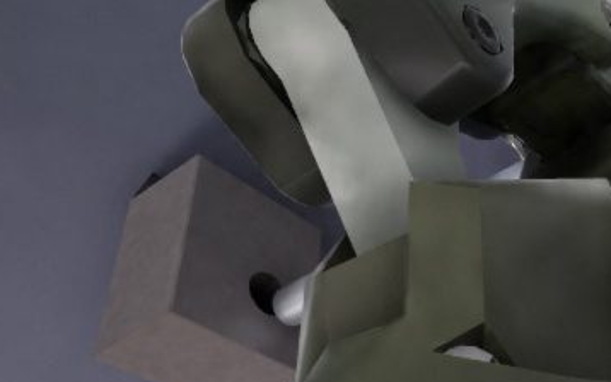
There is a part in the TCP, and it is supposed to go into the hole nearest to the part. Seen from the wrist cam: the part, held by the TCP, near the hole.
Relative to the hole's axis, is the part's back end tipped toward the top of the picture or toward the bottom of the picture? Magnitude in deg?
Down, 1°
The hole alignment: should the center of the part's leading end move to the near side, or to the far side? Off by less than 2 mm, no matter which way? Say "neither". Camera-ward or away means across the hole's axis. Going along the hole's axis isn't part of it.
neither
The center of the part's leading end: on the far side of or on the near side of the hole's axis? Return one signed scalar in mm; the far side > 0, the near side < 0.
+0.8
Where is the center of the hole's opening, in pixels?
[268, 293]
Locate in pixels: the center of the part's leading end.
[287, 308]
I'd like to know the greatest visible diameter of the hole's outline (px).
48 px
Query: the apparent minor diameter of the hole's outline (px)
32 px
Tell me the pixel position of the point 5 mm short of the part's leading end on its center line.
[299, 301]
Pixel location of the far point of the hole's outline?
[282, 286]
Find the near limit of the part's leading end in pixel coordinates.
[274, 315]
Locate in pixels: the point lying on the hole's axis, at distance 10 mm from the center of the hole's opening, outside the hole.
[295, 278]
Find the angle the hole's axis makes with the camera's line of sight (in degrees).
50°
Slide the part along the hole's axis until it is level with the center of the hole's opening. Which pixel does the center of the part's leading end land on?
[281, 311]
